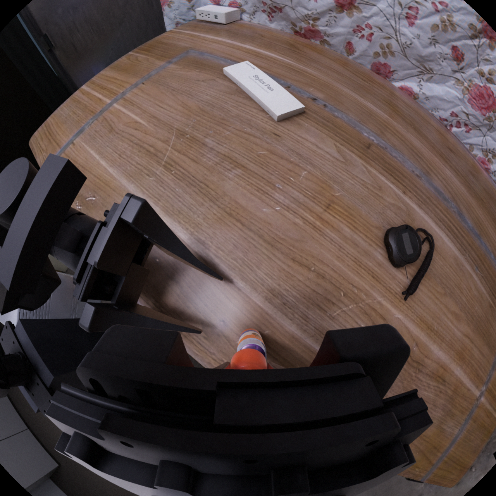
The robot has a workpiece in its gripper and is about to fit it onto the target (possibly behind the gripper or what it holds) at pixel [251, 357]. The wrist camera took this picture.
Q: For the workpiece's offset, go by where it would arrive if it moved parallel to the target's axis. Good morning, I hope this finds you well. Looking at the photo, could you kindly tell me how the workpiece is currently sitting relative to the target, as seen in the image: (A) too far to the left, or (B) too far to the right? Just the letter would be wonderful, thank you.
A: A
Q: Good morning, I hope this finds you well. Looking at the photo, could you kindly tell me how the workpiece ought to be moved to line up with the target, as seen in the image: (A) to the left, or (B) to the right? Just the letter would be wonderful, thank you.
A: B
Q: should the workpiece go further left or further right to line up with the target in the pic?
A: further right
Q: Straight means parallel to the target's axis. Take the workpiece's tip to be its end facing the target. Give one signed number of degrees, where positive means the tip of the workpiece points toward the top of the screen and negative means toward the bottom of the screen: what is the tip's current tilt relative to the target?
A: 13
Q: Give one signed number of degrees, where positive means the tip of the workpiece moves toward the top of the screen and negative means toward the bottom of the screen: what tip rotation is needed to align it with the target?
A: -13
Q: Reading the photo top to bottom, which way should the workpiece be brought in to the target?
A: Toward the top
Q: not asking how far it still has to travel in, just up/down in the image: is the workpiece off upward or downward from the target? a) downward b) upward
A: a
